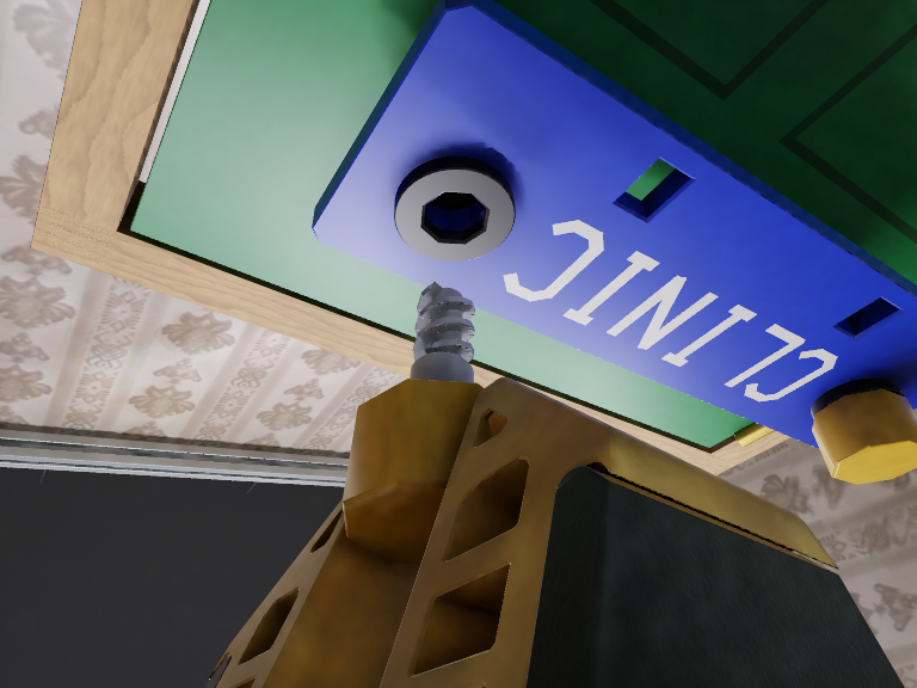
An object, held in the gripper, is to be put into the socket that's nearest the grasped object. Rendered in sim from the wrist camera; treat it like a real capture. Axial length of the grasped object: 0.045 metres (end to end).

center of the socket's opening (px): (455, 218)

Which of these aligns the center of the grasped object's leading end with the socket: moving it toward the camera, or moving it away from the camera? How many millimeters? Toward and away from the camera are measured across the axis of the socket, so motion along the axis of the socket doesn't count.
toward, 2 mm

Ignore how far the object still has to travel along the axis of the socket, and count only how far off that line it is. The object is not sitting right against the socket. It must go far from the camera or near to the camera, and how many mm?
Near to the camera, by 2 mm.
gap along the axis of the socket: 20 mm
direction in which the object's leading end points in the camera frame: [0.03, -0.74, 0.67]

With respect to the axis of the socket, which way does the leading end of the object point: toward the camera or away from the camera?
away

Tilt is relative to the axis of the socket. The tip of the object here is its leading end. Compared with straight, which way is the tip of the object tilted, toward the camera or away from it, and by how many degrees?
Away from the camera, 4°
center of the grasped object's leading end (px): (446, 298)
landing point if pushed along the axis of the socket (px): (444, 225)
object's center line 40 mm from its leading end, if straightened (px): (453, 505)
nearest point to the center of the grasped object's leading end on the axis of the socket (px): (458, 291)

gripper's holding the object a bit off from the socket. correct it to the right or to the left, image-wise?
to the right

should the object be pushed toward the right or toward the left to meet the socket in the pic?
toward the right
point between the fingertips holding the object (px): (456, 438)
